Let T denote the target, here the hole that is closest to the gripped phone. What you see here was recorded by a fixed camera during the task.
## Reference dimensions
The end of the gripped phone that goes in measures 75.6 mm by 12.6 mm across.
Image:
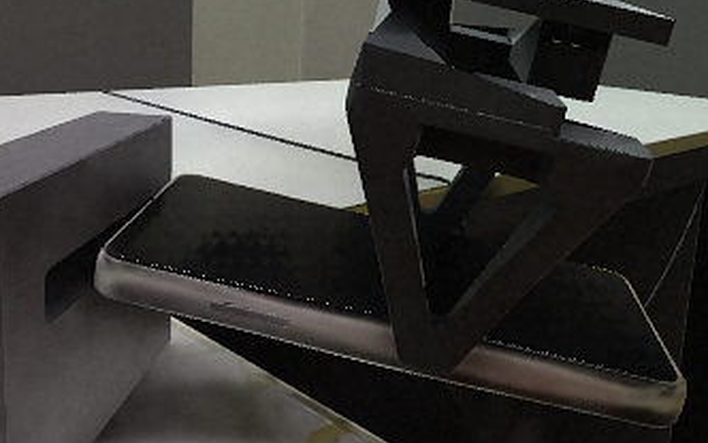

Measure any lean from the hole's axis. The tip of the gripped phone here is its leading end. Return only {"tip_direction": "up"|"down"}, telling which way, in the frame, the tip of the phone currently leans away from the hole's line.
{"tip_direction": "up"}
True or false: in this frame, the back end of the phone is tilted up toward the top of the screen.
False
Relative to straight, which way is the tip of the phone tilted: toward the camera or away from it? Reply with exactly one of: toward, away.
toward
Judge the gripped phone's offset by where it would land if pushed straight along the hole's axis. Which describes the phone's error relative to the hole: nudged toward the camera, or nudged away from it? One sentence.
It's nudged away from the camera.
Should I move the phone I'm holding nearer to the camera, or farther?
I should move it nearer.
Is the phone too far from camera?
Yes
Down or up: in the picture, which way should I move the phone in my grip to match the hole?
down
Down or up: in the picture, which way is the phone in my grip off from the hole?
up
